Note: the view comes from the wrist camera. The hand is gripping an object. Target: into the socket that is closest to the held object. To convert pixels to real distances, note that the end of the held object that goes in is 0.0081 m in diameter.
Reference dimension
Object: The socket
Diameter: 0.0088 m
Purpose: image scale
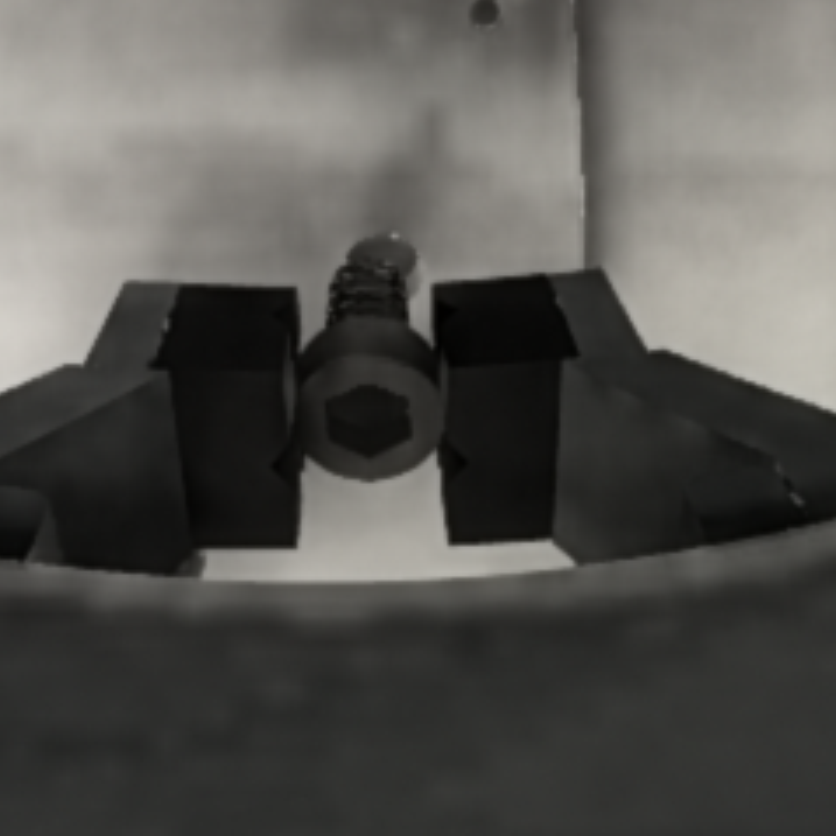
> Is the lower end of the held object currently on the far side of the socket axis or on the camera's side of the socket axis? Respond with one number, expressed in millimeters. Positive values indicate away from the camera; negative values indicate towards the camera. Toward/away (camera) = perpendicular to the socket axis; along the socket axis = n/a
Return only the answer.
0
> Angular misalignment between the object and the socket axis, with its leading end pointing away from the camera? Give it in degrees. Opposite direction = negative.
-5
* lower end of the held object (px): (367, 289)
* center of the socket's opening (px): (382, 273)
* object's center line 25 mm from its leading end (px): (368, 402)
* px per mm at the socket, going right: 9.0
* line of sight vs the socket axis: 18°
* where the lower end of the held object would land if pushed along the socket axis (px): (368, 272)
